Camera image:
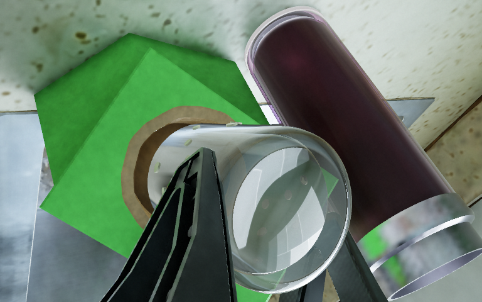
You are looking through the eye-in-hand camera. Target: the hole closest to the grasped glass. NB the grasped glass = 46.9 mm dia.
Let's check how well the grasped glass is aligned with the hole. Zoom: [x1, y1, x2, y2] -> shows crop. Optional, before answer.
[80, 50, 310, 280]
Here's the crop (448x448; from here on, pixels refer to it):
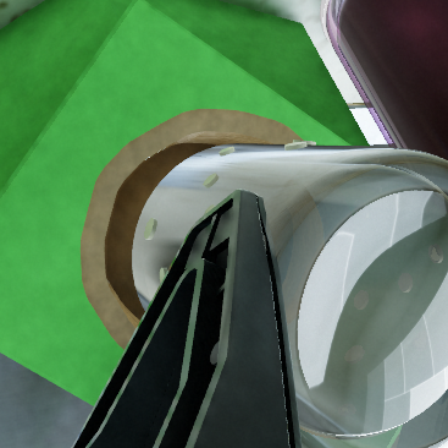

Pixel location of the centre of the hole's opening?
(222, 246)

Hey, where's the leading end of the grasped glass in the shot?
(234, 250)

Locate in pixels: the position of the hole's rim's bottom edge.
(222, 363)

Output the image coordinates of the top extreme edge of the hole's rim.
(222, 130)

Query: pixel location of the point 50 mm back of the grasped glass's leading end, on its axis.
(364, 301)

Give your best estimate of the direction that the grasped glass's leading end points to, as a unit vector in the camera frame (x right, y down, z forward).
[-0.47, -0.10, 0.88]

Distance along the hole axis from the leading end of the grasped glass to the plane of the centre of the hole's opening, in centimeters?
Can't tell exactly from nearly end-on: roughly 1.3 to 3.3 cm. A side view would settle it.

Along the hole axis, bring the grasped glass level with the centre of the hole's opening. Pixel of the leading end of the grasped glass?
(222, 247)

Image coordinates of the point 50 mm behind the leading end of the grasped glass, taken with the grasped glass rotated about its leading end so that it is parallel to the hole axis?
(294, 269)

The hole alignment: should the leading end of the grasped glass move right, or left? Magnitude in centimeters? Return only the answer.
0.0 cm

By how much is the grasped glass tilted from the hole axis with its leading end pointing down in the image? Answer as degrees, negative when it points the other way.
-6

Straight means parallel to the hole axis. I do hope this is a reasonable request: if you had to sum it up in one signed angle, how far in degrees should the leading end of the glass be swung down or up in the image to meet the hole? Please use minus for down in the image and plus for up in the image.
-6°

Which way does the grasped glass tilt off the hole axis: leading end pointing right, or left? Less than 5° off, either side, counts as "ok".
left

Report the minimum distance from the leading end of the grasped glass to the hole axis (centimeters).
0.0 cm
